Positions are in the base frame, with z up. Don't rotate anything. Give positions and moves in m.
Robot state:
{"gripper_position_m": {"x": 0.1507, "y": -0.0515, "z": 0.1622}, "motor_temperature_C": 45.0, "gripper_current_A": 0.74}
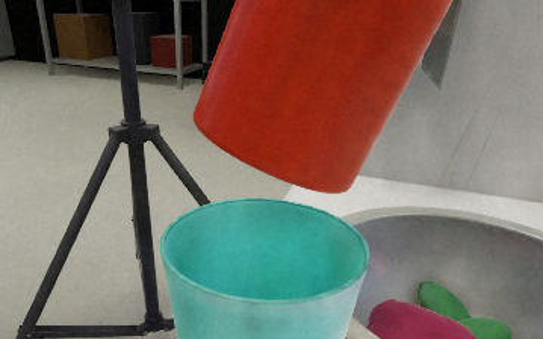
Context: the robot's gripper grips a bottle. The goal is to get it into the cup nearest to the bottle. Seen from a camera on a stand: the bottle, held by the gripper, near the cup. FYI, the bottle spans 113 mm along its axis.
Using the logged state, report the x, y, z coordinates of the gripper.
{"x": 0.1507, "y": -0.0515, "z": 0.1622}
